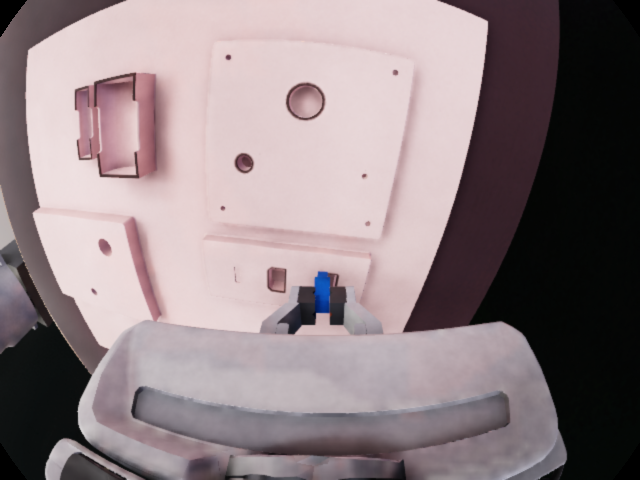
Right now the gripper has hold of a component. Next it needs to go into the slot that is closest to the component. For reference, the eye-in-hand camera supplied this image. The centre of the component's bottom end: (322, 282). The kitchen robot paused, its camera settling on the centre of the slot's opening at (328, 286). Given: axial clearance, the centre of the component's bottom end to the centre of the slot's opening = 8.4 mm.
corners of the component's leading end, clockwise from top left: (317, 271), (327, 271), (327, 293), (318, 293)
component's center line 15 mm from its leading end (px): (322, 296)
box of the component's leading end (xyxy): [317, 271, 327, 293]
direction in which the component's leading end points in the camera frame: [0.03, -0.41, 0.91]
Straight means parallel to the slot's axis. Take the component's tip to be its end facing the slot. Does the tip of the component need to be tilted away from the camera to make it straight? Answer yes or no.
no
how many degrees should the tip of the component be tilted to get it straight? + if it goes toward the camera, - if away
+5°
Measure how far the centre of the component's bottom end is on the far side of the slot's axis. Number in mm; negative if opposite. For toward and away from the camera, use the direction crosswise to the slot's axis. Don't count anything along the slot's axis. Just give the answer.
-10
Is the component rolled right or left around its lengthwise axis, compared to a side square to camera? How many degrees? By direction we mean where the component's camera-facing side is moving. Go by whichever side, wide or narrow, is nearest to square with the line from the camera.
left, 2 deg
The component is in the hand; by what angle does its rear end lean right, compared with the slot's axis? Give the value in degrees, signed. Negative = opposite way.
-1
